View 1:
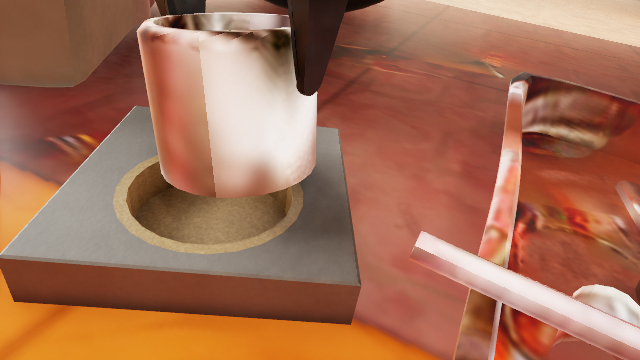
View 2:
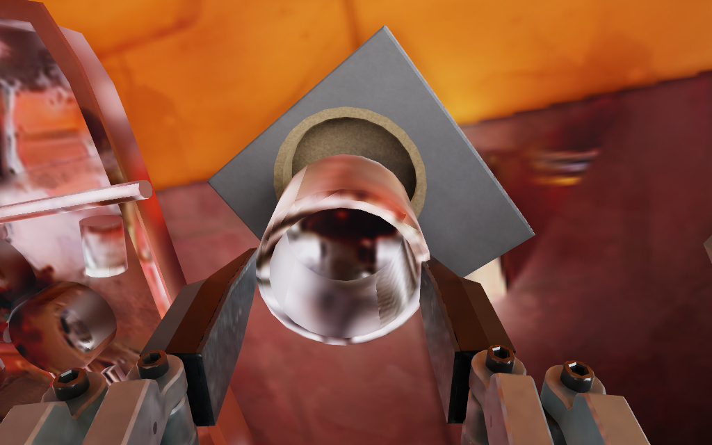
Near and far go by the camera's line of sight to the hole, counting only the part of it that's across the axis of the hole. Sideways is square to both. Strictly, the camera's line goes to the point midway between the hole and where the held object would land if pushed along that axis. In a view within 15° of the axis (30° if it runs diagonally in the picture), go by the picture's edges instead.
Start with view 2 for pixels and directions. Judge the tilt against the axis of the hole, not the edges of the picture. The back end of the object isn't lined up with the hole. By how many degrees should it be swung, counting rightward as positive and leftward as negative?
-8°

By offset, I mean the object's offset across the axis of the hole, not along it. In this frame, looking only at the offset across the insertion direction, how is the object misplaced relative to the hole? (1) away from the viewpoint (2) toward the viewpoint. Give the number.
1

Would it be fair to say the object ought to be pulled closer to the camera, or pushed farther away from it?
pulled
